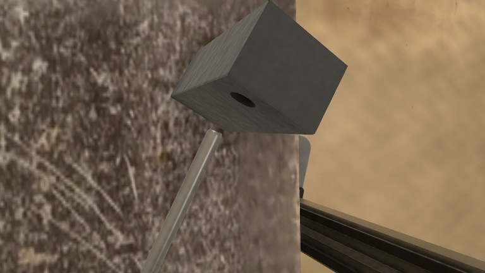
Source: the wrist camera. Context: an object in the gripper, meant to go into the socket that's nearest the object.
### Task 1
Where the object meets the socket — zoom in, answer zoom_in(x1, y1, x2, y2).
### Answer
zoom_in(120, 90, 290, 260)
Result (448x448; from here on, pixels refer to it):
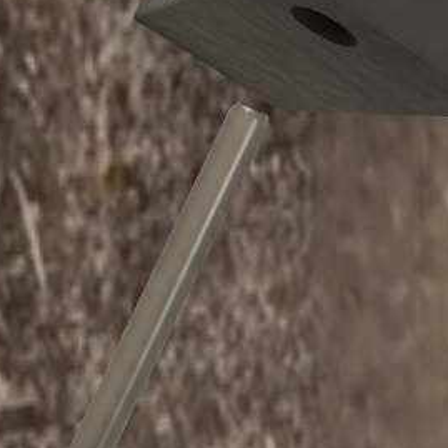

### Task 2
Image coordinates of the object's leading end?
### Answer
[253, 108]

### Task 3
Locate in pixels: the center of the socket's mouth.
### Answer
[323, 26]

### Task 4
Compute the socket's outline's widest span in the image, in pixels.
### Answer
77 px

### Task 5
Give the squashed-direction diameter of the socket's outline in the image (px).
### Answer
21 px

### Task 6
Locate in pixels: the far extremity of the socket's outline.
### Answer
[318, 35]

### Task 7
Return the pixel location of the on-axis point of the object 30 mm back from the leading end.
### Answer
[136, 355]

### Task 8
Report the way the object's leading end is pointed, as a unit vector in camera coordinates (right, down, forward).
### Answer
[0.43, -0.90, -0.05]

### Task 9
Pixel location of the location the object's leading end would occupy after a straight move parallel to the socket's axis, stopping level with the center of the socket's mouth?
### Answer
[300, 22]

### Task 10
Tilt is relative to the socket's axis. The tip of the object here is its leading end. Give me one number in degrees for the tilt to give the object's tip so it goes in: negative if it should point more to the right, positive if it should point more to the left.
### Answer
-3°

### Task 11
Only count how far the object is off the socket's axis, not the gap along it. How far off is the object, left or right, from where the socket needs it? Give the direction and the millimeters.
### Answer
2.4 mm left

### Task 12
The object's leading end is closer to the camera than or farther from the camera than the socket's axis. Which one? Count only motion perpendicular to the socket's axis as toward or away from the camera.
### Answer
Farther

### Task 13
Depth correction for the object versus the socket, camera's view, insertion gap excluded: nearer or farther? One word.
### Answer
nearer

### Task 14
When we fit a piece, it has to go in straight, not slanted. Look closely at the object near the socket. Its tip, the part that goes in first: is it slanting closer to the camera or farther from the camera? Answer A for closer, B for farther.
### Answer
A

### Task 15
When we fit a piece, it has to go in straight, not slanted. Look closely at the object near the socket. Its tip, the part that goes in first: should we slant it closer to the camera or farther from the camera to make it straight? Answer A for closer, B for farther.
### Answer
B
